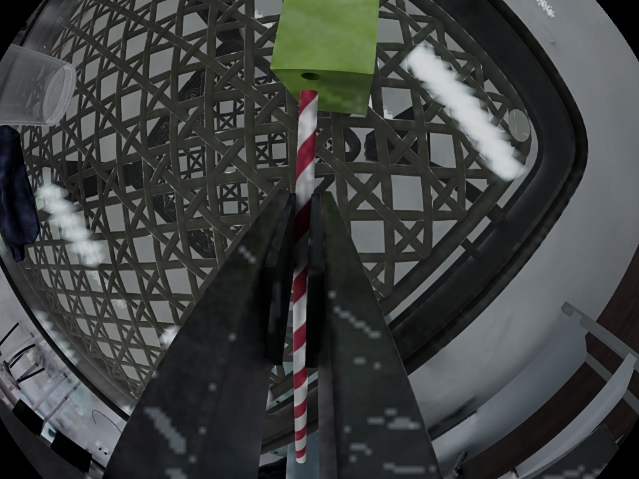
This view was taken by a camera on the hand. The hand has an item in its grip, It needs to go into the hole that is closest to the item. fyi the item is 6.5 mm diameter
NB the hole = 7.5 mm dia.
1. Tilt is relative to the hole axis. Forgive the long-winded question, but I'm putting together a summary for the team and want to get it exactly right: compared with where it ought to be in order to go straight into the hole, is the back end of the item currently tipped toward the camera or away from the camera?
Toward

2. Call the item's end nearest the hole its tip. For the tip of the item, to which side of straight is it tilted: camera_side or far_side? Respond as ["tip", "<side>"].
["tip", "far_side"]

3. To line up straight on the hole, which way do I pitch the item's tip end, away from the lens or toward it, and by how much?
Toward the lens, 4°

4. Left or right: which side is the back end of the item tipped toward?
Right

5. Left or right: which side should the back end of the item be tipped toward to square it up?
Left

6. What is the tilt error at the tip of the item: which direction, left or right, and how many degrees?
Left, 4°
